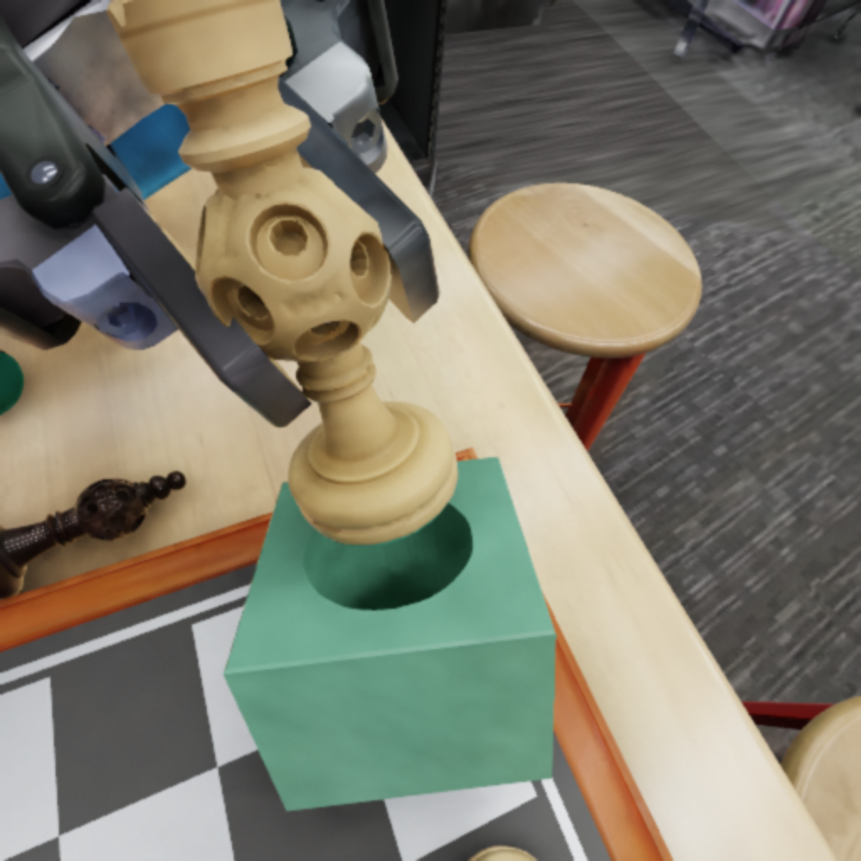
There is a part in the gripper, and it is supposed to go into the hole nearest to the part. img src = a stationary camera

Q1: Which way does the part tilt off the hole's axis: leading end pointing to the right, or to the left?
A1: right

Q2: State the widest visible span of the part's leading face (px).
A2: 159 px

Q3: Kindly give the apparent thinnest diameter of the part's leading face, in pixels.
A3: 109 px

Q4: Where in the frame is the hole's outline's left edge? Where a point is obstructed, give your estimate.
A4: (302, 560)

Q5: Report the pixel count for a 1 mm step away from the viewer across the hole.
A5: 3.3

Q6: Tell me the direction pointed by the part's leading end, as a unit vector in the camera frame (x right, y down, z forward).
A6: [0.20, 0.75, 0.64]

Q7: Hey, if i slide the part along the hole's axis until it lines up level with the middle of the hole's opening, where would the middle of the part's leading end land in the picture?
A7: (391, 540)

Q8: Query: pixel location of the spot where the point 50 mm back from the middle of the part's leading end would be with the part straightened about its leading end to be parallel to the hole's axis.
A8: (330, 202)

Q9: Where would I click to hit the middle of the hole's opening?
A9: (388, 543)

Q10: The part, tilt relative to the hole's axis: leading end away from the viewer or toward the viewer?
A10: away

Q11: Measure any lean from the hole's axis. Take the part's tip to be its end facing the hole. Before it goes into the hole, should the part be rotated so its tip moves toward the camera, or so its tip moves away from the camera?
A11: It should be rotated so its tip moves toward the camera.

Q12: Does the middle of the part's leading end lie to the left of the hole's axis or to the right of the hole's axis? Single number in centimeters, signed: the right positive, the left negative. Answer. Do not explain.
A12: 0.07

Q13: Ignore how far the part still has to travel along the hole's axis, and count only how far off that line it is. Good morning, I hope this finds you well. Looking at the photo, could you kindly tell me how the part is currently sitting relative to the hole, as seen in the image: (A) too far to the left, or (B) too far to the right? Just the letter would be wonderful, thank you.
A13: B
